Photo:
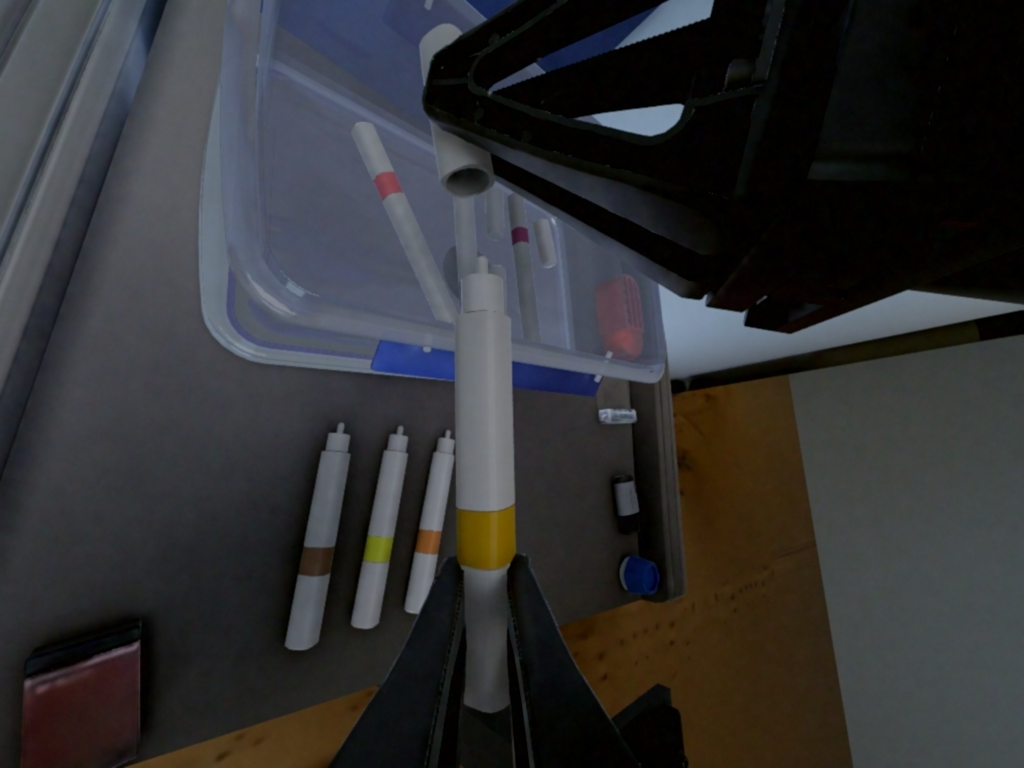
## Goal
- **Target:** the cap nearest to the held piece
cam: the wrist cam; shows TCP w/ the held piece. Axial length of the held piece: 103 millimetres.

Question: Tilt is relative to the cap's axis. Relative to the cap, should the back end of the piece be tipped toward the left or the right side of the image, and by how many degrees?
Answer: Toward the right side, 8 degrees

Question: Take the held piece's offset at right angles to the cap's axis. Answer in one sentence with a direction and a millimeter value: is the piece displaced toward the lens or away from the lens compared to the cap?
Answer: It is displaced 0.7 mm away from the lens.

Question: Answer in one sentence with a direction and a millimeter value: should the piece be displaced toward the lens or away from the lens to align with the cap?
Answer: It should be displaced 0.7 mm toward the lens.

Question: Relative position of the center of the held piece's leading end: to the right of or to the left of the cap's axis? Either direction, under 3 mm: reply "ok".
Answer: ok
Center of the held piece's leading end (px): [481, 256]
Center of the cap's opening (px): [467, 182]
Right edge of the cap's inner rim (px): [490, 178]
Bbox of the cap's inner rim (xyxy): [445, 167, 489, 195]
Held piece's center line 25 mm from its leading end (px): [483, 356]
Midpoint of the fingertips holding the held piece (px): [486, 572]
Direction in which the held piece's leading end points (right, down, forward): [-0.02, -1.00, 0.08]
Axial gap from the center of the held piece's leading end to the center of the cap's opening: 19.0 mm
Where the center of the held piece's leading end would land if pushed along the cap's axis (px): [469, 183]
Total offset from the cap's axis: 0.8 mm
